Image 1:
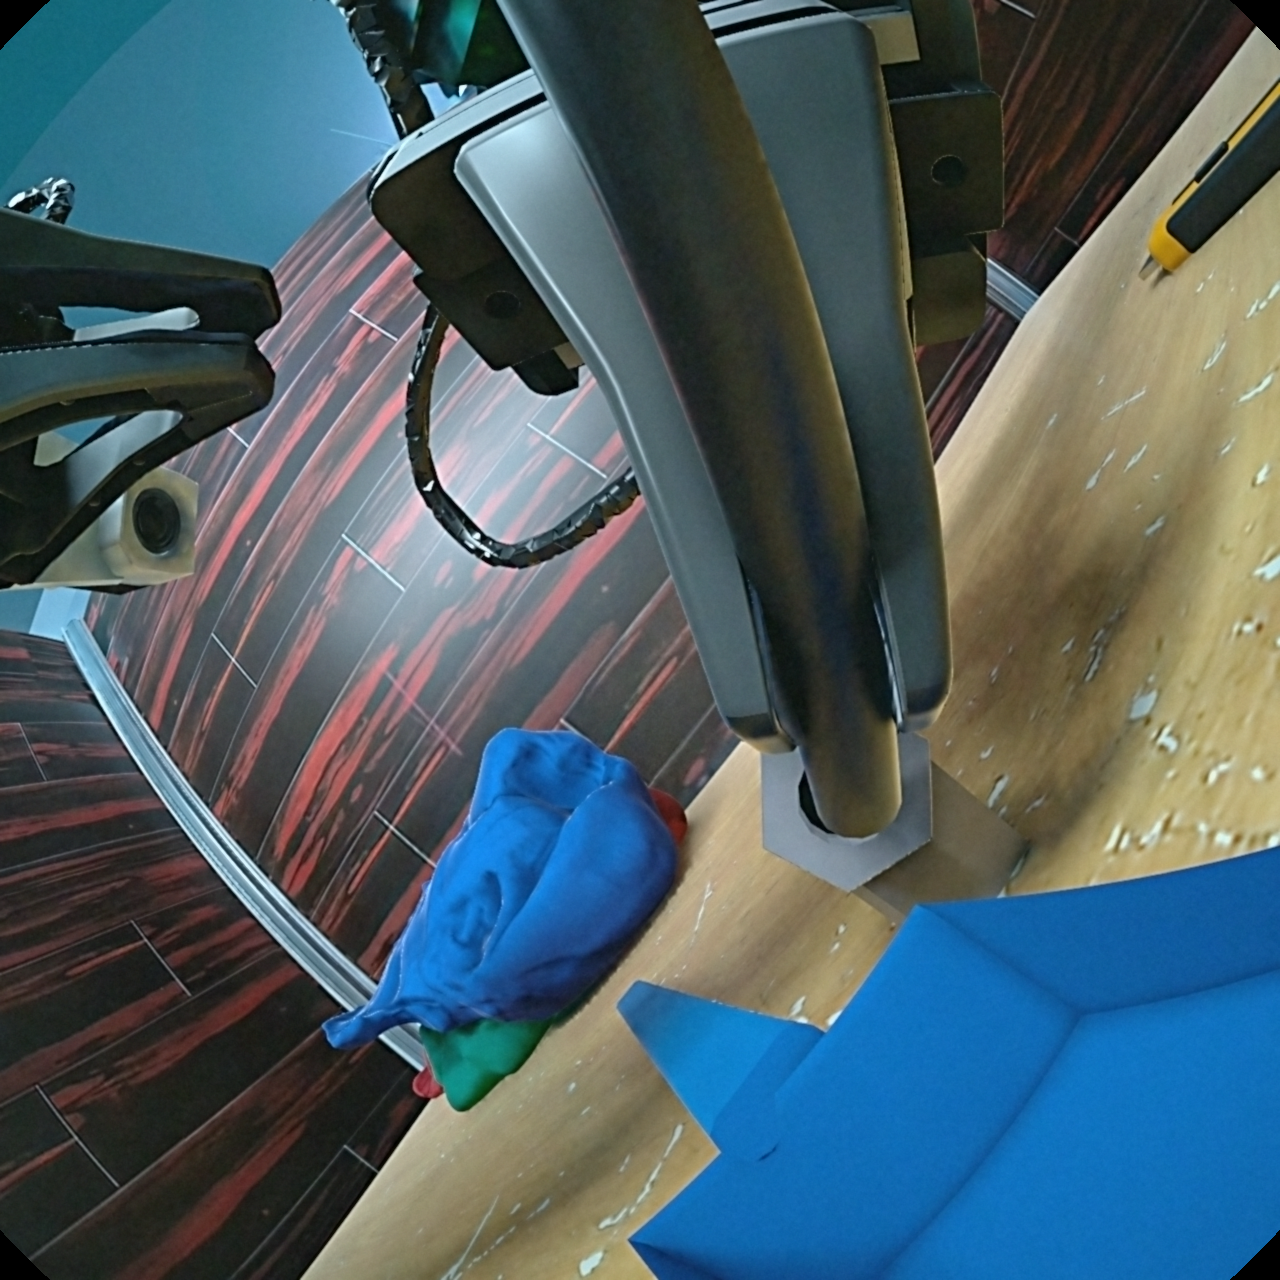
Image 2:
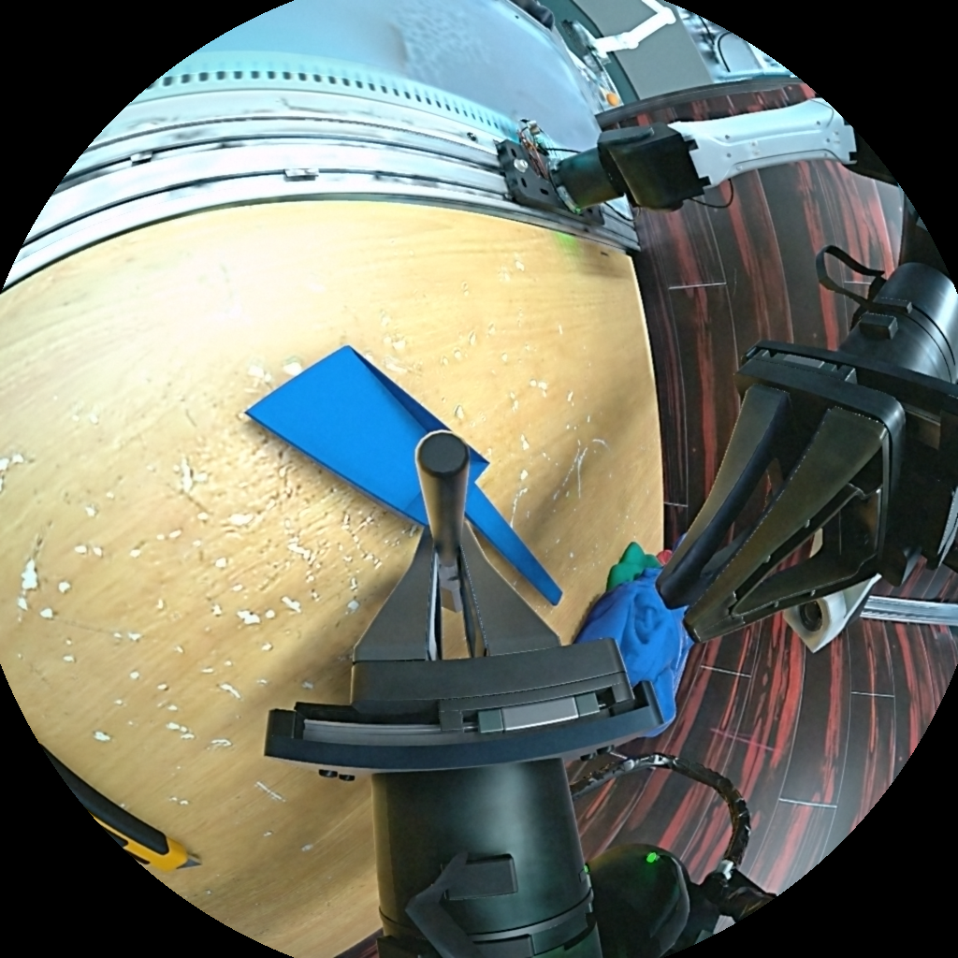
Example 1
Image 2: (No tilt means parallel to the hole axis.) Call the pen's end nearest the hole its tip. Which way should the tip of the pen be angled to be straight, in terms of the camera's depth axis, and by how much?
Toward the camera, 37°
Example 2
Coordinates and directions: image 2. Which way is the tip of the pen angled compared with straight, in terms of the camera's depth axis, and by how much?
Away from the camera, 37°
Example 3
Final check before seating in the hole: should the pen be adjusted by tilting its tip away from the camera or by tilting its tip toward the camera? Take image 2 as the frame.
It should be adjusted by tilting its tip 37° toward the camera.
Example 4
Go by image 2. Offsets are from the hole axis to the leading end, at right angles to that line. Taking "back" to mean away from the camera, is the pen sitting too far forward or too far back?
too far back
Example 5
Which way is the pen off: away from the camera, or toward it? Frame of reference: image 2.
away
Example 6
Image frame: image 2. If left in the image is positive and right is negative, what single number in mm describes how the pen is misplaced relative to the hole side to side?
+0.8 mm
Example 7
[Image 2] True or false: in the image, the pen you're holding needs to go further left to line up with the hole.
False
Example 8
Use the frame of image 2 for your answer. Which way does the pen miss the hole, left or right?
left
